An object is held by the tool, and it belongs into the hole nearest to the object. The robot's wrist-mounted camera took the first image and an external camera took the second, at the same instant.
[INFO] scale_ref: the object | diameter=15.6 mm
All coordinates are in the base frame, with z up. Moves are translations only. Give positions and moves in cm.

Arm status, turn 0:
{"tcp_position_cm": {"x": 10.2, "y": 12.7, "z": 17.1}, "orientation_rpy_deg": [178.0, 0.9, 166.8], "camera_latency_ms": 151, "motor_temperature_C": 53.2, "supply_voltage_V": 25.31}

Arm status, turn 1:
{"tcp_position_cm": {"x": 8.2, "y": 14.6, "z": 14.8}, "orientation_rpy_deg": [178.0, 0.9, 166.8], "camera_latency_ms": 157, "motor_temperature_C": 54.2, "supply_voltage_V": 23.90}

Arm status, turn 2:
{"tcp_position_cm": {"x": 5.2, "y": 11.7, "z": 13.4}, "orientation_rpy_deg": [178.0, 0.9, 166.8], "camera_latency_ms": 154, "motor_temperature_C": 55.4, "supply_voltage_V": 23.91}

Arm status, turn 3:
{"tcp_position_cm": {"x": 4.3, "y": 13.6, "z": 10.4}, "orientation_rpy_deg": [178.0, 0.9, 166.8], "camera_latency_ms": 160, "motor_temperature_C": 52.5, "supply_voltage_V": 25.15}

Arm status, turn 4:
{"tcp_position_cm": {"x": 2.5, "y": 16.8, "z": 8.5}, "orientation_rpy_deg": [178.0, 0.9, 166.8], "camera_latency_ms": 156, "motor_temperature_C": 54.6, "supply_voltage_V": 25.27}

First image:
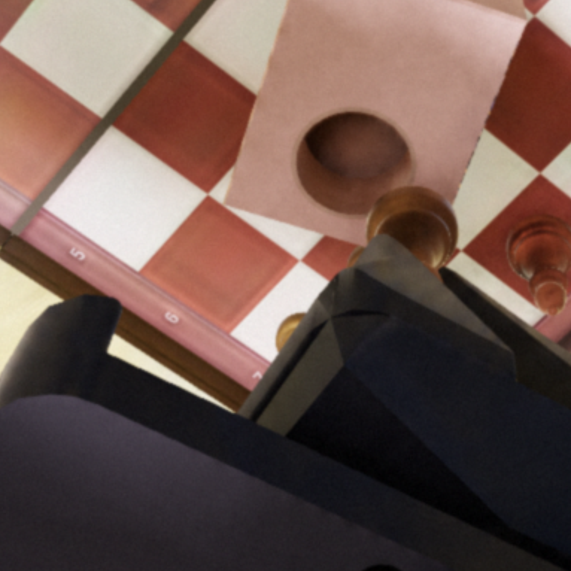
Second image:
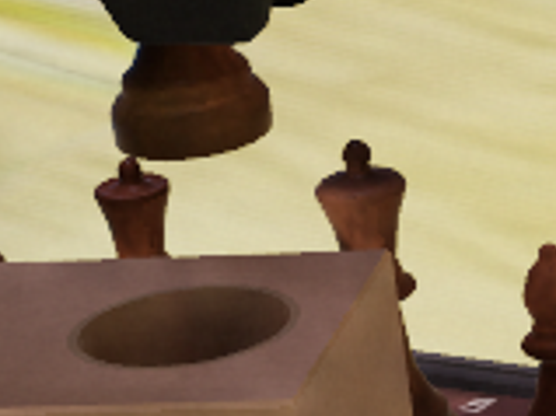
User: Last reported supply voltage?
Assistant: 25.27 V
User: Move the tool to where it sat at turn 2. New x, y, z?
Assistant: {"x": 5.2, "y": 11.7, "z": 13.4}
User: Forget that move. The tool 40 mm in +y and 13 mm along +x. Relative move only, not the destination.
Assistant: {"x": 1.3, "y": 4.0, "z": 0.0}
